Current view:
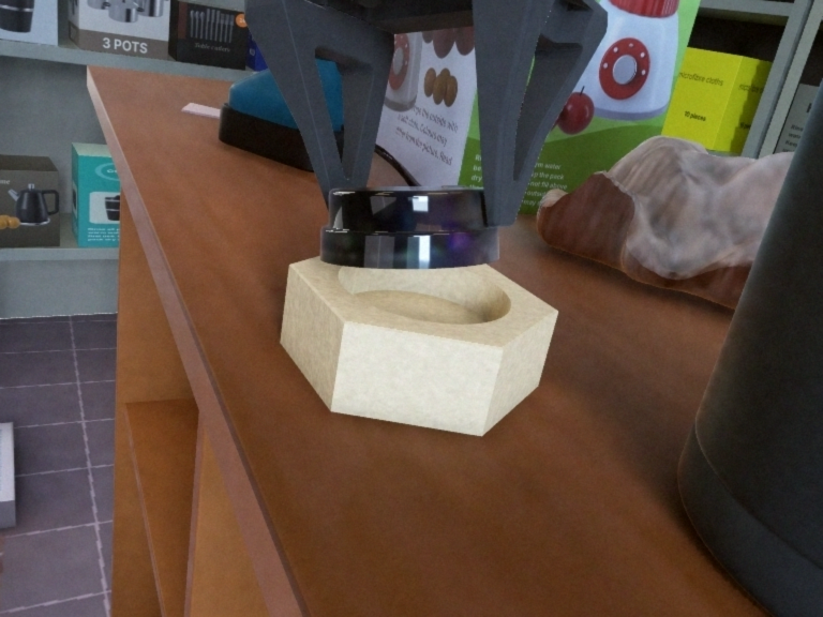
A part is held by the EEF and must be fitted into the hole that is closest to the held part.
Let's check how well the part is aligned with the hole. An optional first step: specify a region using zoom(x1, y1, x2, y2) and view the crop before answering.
zoom(230, 60, 640, 470)
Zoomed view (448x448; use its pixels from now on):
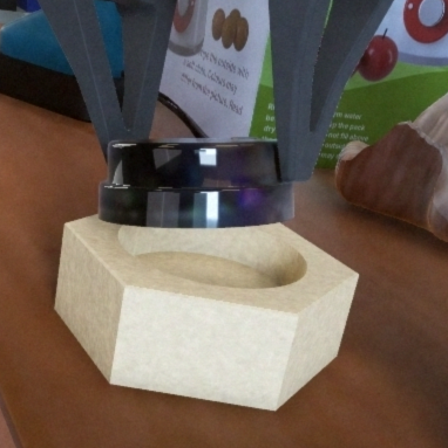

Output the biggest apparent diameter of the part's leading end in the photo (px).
196

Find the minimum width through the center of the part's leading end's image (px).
24

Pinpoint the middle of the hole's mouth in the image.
[213, 247]

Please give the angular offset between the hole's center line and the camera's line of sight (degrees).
70.1

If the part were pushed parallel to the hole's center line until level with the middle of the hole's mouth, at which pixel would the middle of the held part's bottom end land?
[189, 251]

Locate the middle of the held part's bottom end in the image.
[196, 215]

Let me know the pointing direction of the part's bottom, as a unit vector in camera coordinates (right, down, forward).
[0.00, 0.98, 0.19]

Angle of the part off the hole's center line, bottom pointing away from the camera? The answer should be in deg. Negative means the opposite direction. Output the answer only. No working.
-10.6

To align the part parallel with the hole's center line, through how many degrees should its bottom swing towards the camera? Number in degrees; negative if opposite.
-10.6

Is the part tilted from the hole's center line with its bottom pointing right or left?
Right

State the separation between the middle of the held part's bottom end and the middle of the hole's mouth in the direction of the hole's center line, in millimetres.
13

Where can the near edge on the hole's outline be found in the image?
[207, 284]

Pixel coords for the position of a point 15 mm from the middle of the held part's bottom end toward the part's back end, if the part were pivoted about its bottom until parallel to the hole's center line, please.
[204, 170]

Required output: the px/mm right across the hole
3.0

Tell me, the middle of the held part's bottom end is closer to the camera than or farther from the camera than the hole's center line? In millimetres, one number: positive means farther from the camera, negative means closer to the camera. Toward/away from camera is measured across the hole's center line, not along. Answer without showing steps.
-8

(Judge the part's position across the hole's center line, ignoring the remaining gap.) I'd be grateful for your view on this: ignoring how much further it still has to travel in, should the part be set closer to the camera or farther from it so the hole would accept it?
farther
